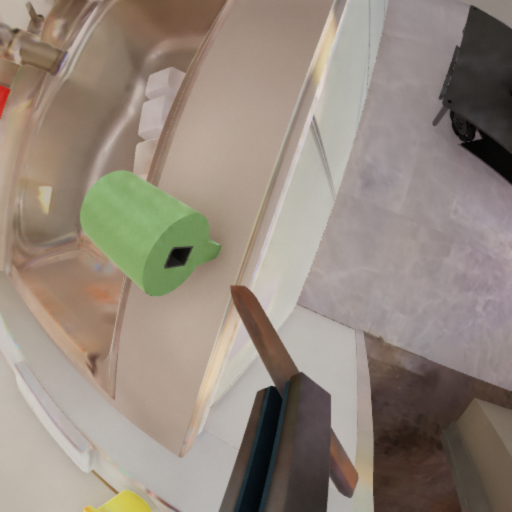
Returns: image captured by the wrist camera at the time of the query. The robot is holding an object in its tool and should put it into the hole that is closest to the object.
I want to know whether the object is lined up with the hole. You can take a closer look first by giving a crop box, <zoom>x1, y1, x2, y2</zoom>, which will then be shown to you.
<zoom>150, 200, 360, 410</zoom>
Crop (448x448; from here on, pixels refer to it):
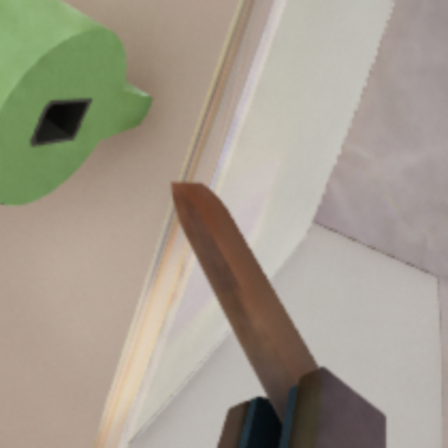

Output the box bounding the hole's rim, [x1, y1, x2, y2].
[35, 102, 86, 142]

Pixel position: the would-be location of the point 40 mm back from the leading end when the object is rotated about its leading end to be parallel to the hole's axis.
(348, 288)

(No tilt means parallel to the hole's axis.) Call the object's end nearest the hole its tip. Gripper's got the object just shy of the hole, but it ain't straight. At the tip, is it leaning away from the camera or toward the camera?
Away

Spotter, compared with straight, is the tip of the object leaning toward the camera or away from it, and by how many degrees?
Away from the camera, 4°

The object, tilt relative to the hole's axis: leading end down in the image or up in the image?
up

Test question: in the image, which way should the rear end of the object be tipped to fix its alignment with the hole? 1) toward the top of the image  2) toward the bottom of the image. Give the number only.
1

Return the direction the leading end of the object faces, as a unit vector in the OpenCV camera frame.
[-0.46, -0.81, 0.36]

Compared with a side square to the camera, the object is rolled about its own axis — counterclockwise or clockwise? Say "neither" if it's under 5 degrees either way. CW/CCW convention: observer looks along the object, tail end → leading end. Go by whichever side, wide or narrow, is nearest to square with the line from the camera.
counterclockwise

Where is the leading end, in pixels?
(185, 182)

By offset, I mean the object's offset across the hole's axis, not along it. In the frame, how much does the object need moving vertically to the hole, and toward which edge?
4.9 mm, toward the bottom edge

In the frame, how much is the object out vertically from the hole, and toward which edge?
4.9 mm, toward the top edge

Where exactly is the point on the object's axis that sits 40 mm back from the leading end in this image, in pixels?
(277, 353)

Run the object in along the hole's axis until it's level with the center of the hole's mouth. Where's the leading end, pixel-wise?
(56, 93)

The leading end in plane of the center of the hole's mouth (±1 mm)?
no

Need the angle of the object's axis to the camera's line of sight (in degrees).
72 degrees

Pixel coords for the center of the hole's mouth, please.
(61, 121)

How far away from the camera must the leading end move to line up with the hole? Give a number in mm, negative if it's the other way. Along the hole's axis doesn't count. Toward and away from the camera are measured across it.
+10.1

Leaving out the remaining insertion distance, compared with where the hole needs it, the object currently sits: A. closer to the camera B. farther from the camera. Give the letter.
A
